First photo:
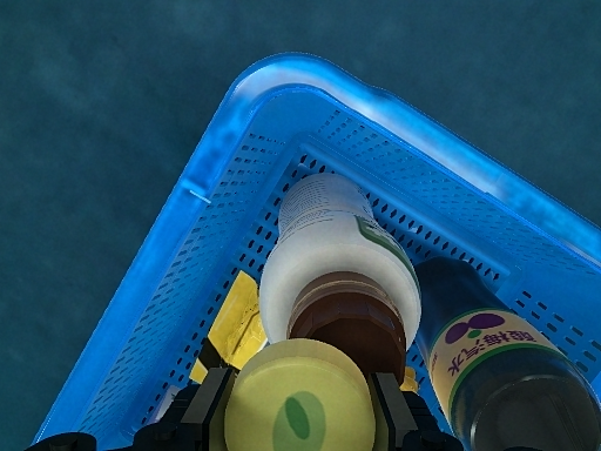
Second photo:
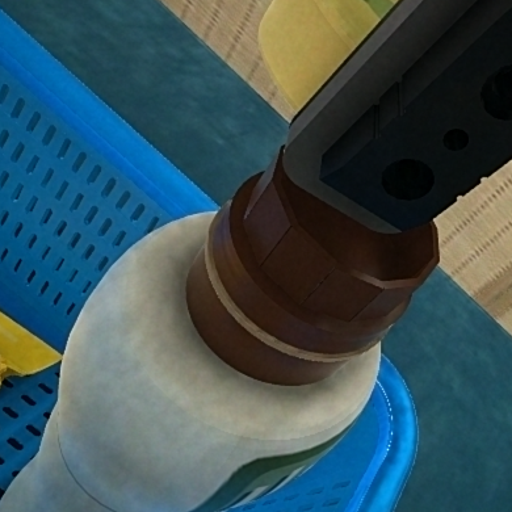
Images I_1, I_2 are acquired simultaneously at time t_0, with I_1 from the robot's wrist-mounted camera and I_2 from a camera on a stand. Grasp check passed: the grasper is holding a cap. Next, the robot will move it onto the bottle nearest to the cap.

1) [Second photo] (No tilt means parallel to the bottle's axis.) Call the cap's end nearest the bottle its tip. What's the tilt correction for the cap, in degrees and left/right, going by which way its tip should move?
3° right
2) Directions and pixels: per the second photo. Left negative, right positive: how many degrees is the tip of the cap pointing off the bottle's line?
-3°
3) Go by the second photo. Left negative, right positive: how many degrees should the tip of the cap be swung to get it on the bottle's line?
3°
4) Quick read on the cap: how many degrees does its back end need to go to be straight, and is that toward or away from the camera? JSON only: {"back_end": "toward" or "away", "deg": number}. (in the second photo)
{"back_end": "toward", "deg": 2}
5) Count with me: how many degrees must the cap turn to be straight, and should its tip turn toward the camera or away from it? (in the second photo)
2 degrees, away from the camera.
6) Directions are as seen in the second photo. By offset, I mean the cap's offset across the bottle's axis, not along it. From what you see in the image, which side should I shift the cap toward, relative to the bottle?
The right
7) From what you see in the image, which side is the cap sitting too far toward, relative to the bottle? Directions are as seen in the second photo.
The left
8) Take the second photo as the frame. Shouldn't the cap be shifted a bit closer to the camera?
Yes
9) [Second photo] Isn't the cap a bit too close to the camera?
No
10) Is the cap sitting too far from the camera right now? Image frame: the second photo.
Yes
